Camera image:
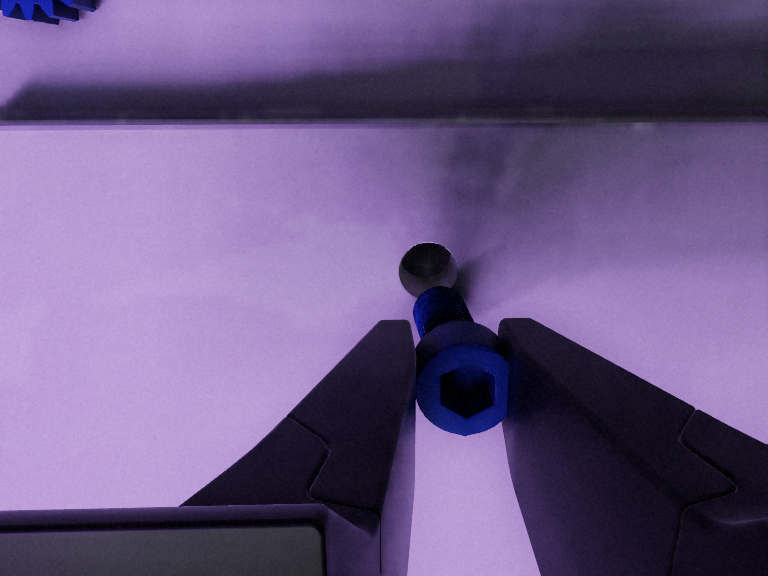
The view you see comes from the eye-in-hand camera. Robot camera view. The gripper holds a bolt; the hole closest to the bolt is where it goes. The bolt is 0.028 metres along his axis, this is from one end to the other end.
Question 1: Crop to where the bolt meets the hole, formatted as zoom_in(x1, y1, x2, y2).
zoom_in(370, 210, 590, 430)
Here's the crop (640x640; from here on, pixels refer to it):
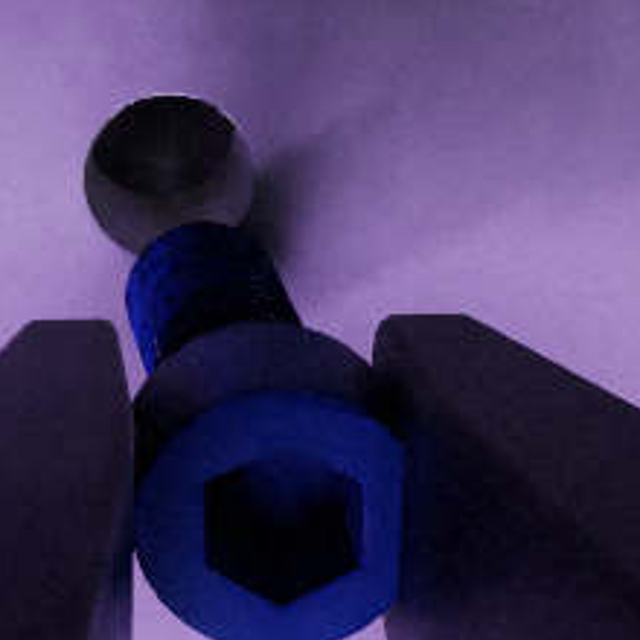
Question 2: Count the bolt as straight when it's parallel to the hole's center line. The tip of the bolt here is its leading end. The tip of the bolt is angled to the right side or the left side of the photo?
It is angled to the left side.
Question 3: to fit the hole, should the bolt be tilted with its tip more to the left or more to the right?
right
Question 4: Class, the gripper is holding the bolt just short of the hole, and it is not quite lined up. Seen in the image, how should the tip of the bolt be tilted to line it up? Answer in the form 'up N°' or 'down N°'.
down 5°
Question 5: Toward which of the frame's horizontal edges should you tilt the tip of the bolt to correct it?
Toward the bottom edge
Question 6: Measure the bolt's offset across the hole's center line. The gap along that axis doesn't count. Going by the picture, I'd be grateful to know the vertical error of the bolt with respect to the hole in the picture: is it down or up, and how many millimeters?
Down, 5.9 mm
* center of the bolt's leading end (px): (201, 290)
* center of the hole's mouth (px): (169, 178)
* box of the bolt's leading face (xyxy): [123, 216, 278, 361]
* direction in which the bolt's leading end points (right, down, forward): [-0.02, -0.33, 0.94]
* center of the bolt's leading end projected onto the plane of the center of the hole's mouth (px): (200, 284)
